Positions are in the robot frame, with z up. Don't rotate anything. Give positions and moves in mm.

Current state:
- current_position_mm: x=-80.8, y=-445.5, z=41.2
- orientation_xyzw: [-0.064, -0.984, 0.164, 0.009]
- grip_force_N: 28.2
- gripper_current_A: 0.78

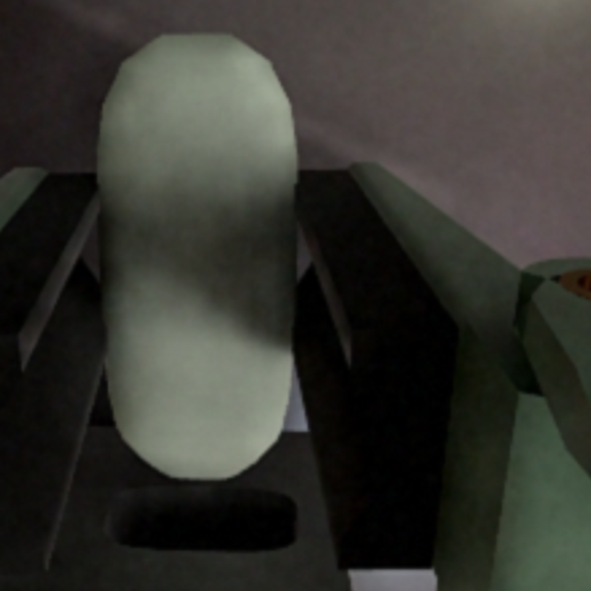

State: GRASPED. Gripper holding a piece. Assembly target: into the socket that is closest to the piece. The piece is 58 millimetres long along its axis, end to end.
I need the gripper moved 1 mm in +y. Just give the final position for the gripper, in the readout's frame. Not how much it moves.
x=-80.8, y=-444.5, z=41.2
